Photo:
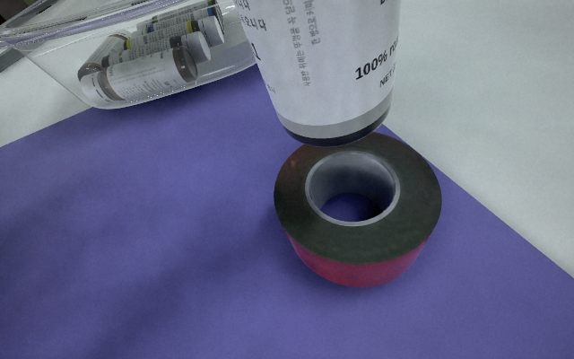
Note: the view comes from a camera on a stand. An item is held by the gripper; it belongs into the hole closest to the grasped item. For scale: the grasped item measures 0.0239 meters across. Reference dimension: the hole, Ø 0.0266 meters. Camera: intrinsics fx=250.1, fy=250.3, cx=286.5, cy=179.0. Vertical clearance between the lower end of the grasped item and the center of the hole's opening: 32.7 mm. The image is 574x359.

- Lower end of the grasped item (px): (333, 109)
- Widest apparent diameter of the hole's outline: 85 px
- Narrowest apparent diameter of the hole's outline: 68 px
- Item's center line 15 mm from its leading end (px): (323, 42)
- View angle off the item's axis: 50 degrees
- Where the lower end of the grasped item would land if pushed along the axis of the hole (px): (338, 191)
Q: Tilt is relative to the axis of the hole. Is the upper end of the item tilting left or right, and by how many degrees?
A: Left, 4 degrees
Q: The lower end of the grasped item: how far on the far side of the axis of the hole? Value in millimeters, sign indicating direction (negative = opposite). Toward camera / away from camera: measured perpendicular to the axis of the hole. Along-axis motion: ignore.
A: -3
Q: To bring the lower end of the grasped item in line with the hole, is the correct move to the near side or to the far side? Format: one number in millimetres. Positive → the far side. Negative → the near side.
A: 3
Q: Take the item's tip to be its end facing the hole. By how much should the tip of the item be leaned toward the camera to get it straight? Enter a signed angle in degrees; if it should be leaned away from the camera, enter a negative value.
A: 2°
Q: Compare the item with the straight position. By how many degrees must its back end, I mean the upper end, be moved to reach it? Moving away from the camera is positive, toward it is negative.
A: +2°
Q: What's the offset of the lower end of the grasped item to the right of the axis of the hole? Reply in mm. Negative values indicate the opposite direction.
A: -4
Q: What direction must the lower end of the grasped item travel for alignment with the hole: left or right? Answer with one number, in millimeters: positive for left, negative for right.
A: -4
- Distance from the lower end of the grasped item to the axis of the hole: 5 mm
